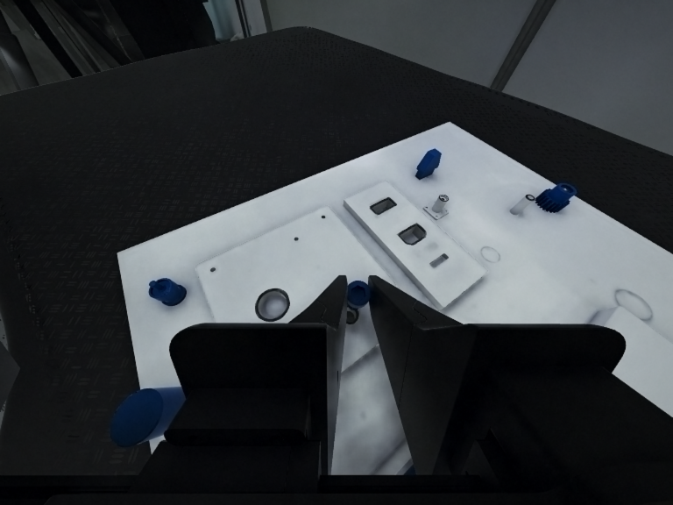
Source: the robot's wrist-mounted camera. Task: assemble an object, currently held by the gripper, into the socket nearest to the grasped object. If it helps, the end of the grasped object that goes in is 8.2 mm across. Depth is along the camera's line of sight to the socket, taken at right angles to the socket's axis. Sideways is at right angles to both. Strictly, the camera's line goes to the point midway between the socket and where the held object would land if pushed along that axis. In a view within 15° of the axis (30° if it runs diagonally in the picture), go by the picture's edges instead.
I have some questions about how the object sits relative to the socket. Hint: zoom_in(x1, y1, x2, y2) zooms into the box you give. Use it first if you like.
zoom_in(300, 250, 400, 350)
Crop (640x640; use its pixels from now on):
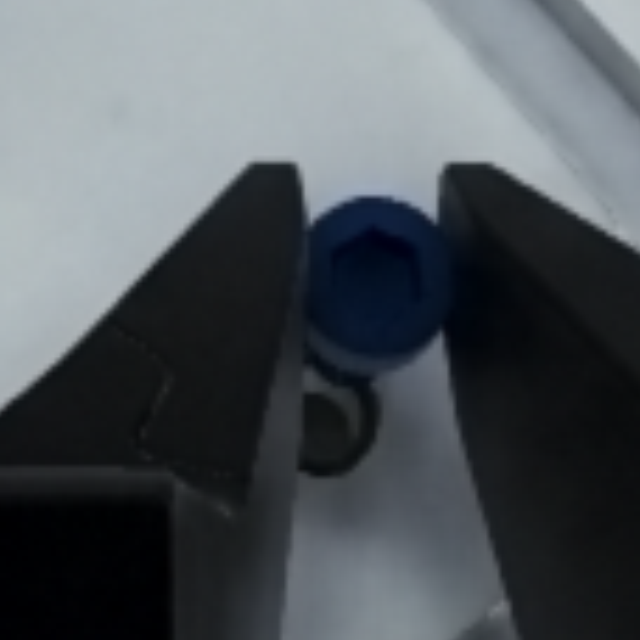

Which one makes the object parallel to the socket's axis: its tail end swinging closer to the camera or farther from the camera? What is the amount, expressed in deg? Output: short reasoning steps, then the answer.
If it were straight, the object would be seen about 19° from end-on
It's seen about 12° from end-on
Its tail end leans 19 - 12 = 7° closer to the camera, so its leading end points farther from the camera
Answer: farther, 7 degrees

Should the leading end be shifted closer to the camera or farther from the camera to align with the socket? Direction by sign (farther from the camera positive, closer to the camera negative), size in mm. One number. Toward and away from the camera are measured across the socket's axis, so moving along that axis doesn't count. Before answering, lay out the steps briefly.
Leading end at (346, 344), socket at (317, 410)
Gap along the axis ≈ 6.3 mm
Pushed straight in, it lands at (339, 363)
Its miss has a component of 52.0 px farther from the camera
Scale that way ≈ 9.84 px/mm
Offset = 52.0 / 9.84 = 5.3 mm
Answer: -5.3

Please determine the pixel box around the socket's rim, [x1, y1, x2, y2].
[272, 365, 362, 456]

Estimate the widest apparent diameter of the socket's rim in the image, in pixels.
94 px

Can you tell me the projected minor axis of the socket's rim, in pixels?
89 px

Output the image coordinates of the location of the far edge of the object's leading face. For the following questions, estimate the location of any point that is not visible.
(361, 305)

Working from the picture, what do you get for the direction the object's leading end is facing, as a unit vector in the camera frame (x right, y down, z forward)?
[-0.01, 0.42, 0.91]

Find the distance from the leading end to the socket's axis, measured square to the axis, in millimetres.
5.3 mm
